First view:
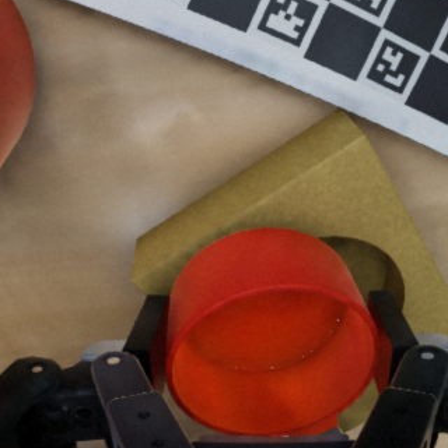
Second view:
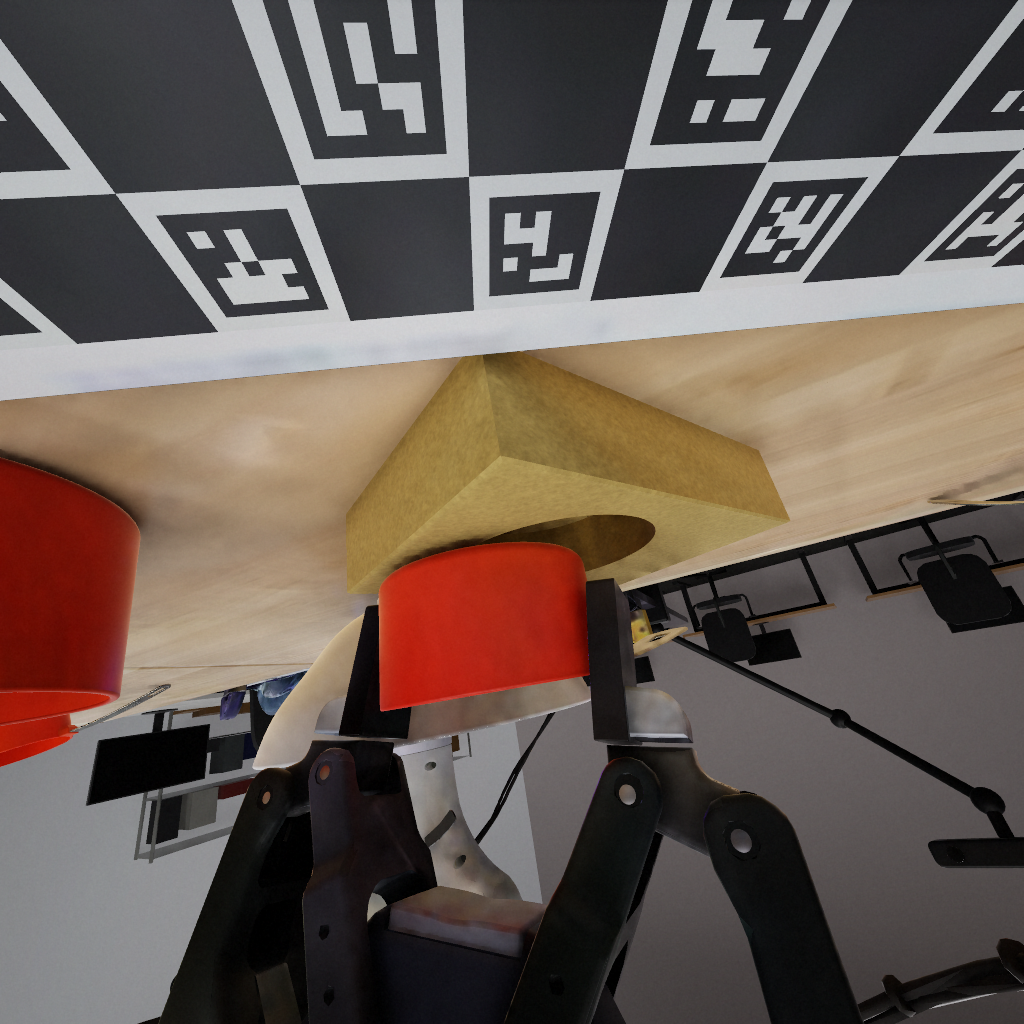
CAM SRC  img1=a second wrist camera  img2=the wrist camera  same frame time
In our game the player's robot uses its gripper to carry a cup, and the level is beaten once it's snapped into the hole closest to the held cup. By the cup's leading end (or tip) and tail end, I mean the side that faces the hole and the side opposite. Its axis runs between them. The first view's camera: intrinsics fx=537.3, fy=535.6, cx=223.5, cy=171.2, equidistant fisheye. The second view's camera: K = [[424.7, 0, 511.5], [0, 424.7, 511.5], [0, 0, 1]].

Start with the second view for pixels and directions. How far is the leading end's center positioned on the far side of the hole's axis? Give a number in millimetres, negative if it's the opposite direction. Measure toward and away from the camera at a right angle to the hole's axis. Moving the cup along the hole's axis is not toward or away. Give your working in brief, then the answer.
The second view: leading end at (482, 573), hole at (553, 556)
The first view: leading end at (261, 303), hole at (319, 314)
Let g be the gap along the axis, d the offset away from the second view's camera, and s the offset to the right in the second view
s ≈ -22.8 mm
In the second view it looks 0.9 mm out along the axis: 0.96 g + 0.27 d + 0.02 s = 0.9
In the first view it looks -17.1 mm across the axis (right is positive): -0.61 d + 0.8 s = -17.1
Solving: g = 1.9 mm, d = -1.9 mm
Final answer: -1.9

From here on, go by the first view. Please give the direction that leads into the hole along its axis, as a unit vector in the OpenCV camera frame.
[-0.07, -0.40, 0.91]

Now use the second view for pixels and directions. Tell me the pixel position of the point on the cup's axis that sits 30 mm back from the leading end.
(496, 676)

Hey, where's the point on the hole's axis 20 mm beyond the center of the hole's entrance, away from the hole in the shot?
(567, 620)

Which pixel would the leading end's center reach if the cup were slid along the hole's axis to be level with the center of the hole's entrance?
(481, 567)

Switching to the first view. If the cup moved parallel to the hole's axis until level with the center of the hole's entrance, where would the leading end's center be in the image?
(260, 299)
